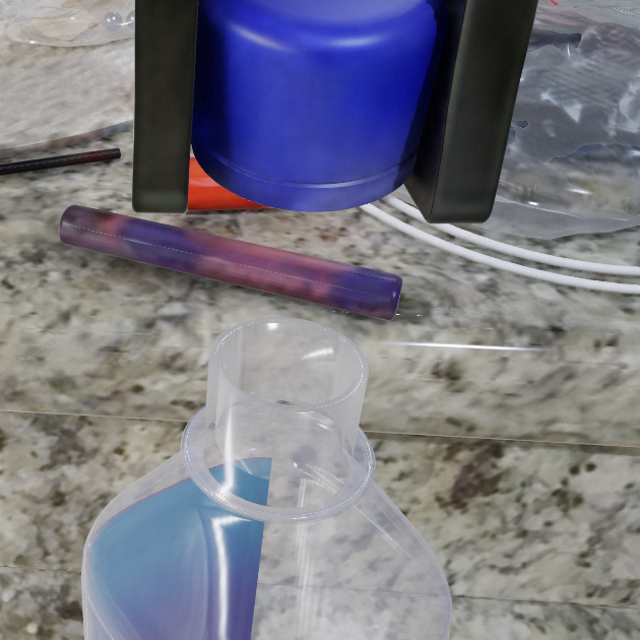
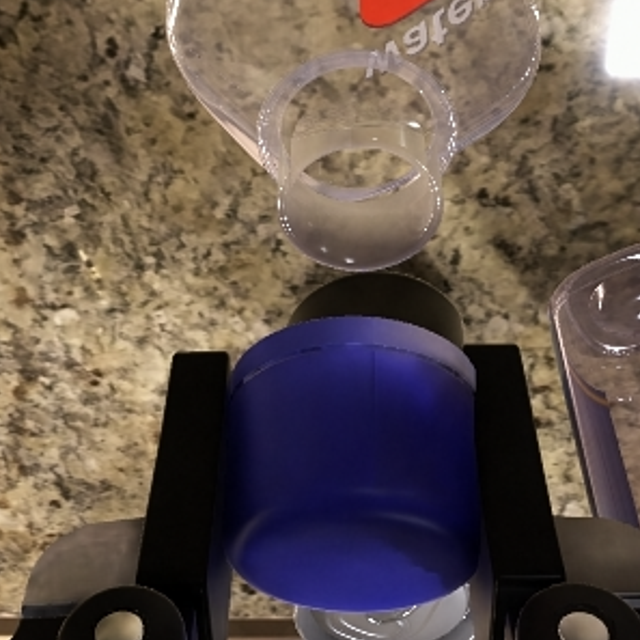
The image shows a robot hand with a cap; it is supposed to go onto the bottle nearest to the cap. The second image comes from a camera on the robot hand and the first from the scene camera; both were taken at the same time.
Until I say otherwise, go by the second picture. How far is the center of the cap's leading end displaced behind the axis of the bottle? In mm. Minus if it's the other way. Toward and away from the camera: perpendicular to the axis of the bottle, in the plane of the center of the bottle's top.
0

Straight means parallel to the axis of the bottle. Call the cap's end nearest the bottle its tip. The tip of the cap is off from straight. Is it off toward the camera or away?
toward

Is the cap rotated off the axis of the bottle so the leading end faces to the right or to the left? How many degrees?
Right, 1.3 degrees

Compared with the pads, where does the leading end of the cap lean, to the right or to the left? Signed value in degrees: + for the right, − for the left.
0.6
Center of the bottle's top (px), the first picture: x=287, y=361
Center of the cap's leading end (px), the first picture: x=303, y=141
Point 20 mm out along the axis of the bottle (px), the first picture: x=301, y=254
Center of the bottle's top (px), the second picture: x=359, y=207
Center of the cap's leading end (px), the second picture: x=353, y=387
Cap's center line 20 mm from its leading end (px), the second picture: x=354, y=539
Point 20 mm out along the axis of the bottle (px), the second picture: x=363, y=295
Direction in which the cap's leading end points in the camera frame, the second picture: [0.03, -0.75, 0.67]
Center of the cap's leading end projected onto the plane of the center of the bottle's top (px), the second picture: x=348, y=205
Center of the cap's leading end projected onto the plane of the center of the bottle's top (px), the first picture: x=276, y=359
